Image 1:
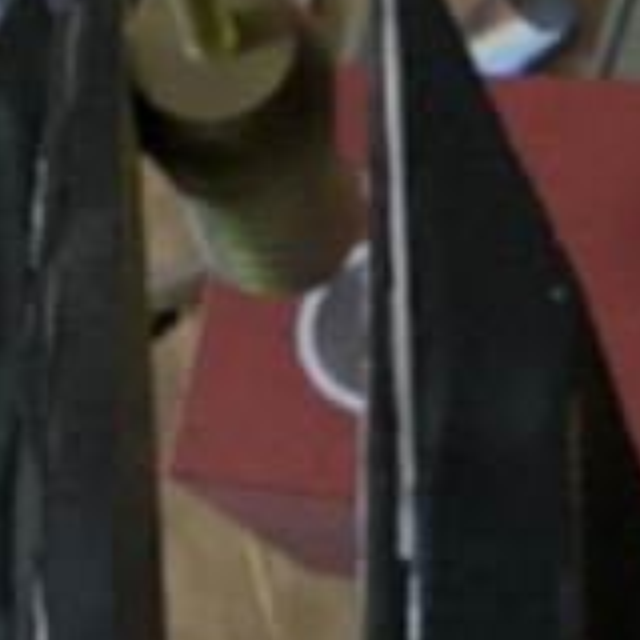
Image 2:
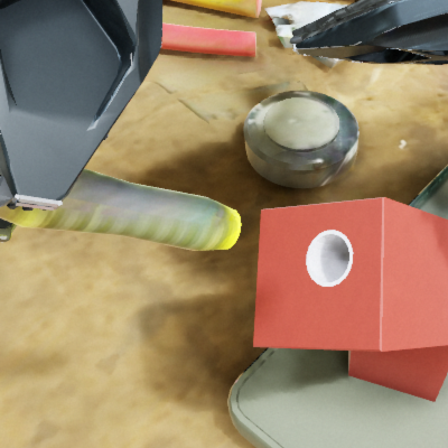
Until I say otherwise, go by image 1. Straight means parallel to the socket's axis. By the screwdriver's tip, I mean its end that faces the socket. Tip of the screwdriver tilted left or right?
Left

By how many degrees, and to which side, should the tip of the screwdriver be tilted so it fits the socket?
10° to the right

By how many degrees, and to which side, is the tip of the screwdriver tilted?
10° to the left

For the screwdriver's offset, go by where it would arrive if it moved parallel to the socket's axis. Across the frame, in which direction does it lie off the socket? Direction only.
right

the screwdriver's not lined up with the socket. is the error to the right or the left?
to the right

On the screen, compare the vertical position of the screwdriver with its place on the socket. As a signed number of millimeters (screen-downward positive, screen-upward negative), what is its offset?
+3.1 mm

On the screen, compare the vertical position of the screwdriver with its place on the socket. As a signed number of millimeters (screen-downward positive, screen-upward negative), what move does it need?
-3.1 mm

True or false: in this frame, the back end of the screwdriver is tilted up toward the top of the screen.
False

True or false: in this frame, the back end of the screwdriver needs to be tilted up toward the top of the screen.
True

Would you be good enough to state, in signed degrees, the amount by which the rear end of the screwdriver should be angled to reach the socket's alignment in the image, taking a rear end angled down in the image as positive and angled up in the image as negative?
-5°
